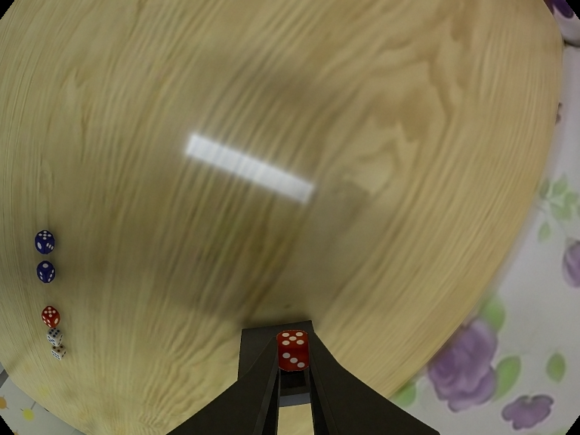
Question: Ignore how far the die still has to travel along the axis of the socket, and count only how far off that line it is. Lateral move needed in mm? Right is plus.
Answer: -3 mm
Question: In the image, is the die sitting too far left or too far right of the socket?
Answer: Right
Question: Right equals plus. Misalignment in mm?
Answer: 3 mm
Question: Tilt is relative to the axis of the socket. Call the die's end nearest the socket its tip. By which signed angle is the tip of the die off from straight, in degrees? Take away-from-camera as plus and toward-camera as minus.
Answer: -10°
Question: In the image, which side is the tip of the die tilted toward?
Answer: Left
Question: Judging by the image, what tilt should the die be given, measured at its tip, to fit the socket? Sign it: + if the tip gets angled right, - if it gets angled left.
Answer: 7°
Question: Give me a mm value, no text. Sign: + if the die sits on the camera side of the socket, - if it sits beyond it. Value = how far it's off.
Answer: 4
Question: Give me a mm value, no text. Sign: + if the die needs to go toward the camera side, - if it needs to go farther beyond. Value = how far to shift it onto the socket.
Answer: -4
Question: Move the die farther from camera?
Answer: Yes
